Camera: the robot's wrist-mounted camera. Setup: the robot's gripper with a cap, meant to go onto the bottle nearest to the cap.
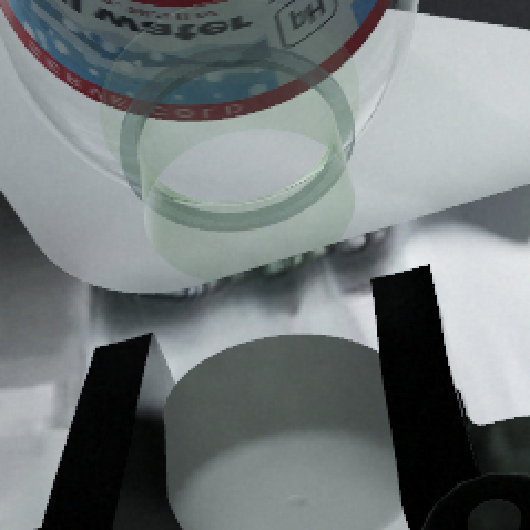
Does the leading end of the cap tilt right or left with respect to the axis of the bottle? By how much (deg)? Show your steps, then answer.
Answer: Leading end at (286, 412)
10 mm back along its center line: (295, 491)
If it were straight, that would be at (300, 490)
The difference has a component of 5.1 px left
At about 9.5 px/mm, that's 5.1 / 9.5 = 0.5 mm
Its back end leans asin(0.5 / 10) = 3° that way, so its leading end points right
=> right, 3°

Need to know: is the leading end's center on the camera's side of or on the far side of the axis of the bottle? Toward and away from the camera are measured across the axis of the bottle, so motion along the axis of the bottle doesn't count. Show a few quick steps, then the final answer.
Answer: Leading end at (286, 412), bottle at (240, 149)
Gap along the axis ≈ 26.8 mm
Pushed straight on, it lands at (255, 243)
Its miss has a component of 96.0 px away from the camera
Scale that way ≈ 5.79 px/mm
Offset = 96.0 / 5.79 = 16.6 mm
=> far side
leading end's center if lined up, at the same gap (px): (271, 318)
